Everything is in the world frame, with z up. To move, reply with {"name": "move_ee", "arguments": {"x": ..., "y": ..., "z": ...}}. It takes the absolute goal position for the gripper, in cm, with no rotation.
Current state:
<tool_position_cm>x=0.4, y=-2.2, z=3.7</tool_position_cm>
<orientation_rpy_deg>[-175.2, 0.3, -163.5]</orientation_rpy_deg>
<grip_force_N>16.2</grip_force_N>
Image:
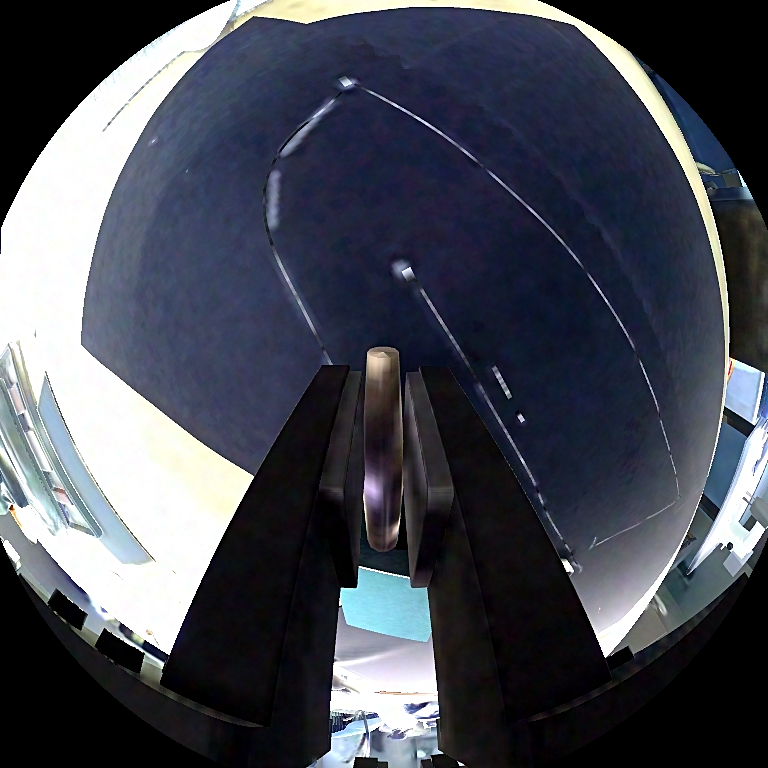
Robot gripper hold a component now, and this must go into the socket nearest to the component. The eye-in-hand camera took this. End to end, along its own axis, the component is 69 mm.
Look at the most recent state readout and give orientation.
[-175.2, 0.3, -163.5]
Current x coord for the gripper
0.4
